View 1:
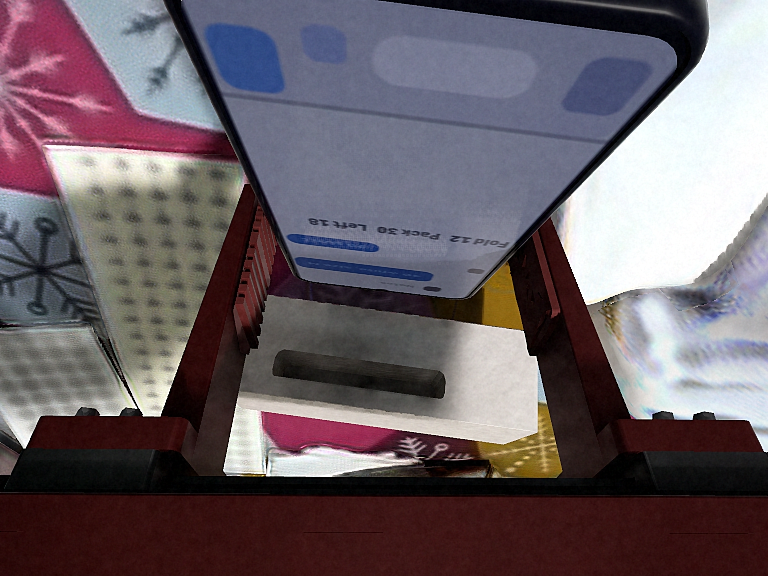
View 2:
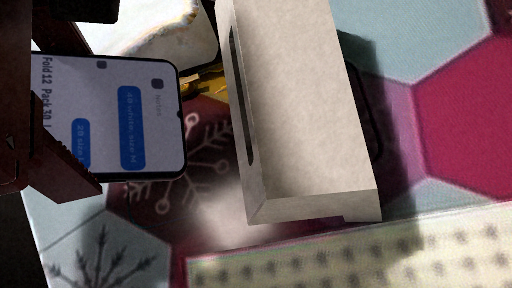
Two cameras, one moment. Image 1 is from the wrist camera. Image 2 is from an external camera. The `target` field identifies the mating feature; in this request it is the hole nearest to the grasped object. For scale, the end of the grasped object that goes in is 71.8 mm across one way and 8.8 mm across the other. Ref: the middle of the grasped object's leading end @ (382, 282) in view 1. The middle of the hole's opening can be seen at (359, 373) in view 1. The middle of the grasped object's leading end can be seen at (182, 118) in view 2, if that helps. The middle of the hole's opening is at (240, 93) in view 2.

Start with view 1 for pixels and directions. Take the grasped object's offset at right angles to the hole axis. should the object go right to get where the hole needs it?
no
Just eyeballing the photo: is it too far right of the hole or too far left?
It's too far right.
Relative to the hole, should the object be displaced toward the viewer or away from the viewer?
Toward the viewer
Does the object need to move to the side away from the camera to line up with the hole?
No
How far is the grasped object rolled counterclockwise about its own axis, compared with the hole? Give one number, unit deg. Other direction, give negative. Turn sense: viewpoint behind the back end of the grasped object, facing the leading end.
1
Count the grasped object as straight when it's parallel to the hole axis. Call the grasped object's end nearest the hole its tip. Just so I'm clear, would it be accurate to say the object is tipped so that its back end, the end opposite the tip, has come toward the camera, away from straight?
Yes
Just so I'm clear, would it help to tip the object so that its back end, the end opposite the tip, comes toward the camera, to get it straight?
No
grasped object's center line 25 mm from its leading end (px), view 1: (386, 265)
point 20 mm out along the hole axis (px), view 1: (360, 361)
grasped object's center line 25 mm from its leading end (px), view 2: (135, 116)
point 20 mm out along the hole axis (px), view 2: (199, 95)
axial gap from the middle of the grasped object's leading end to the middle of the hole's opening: 26.2 mm
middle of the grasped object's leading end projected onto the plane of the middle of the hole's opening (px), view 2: (229, 115)
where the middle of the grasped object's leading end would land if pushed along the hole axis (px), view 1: (379, 305)
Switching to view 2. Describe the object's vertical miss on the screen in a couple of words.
Too far down
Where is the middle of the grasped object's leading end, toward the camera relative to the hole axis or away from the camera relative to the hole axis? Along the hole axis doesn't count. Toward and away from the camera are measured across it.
away
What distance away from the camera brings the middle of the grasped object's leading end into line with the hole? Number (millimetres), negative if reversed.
-31.0
